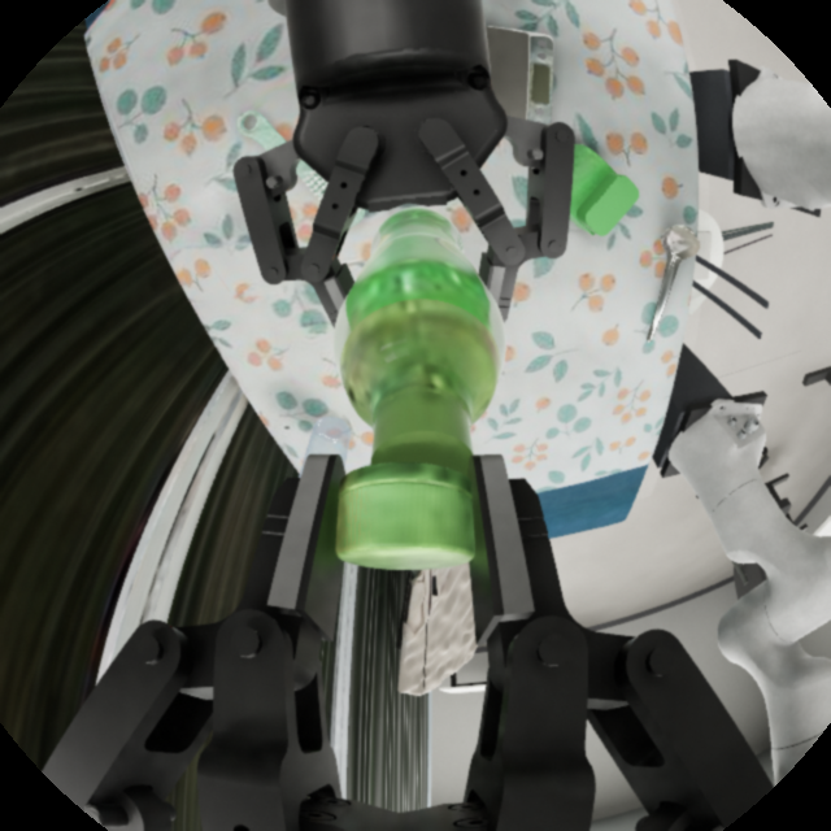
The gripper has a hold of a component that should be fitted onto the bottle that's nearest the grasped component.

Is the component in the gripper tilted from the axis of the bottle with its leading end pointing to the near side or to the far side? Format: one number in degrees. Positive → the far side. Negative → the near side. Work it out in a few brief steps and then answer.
If it were straight, the component would be seen about 53° from end-on
It's seen about 69° from end-on
Its back end leans 69 - 53 = 16° to the far side, so its leading end points to the near side
Answer: -16
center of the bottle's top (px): (422, 468)
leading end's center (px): (406, 489)
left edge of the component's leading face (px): (340, 488)
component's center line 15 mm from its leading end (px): (405, 553)
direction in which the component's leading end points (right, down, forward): [0.00, -0.84, 0.54]
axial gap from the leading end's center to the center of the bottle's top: 6.1 mm
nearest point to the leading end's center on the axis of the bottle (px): (423, 489)
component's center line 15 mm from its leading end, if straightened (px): (404, 547)
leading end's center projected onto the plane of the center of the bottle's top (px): (406, 469)
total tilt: 16°
